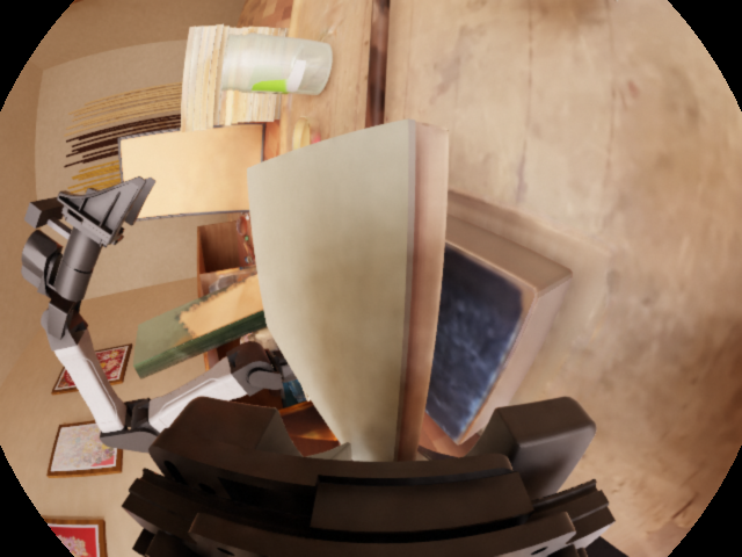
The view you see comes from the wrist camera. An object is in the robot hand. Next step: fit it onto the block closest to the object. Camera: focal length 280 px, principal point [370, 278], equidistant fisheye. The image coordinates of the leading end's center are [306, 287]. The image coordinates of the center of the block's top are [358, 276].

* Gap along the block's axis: 37 mm

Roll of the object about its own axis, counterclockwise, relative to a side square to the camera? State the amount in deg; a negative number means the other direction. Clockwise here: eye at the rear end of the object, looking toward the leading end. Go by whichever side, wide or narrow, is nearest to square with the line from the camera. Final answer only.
-24
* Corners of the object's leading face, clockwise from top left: [260, 167], [450, 127], [409, 492], [278, 322]

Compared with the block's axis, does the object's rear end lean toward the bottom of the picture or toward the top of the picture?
Down

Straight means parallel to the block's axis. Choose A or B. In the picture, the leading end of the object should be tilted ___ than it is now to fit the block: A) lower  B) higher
A
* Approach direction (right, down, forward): [0.84, -0.17, 0.52]

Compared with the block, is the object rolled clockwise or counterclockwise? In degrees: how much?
8° counterclockwise
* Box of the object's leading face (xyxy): [260, 127, 450, 492]
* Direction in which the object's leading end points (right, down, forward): [0.84, -0.21, 0.51]
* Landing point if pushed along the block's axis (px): [357, 277]

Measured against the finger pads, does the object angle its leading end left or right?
Right
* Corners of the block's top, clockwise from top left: [302, 177], [540, 291], [458, 447], [301, 271]

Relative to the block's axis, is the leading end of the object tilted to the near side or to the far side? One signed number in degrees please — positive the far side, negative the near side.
-1
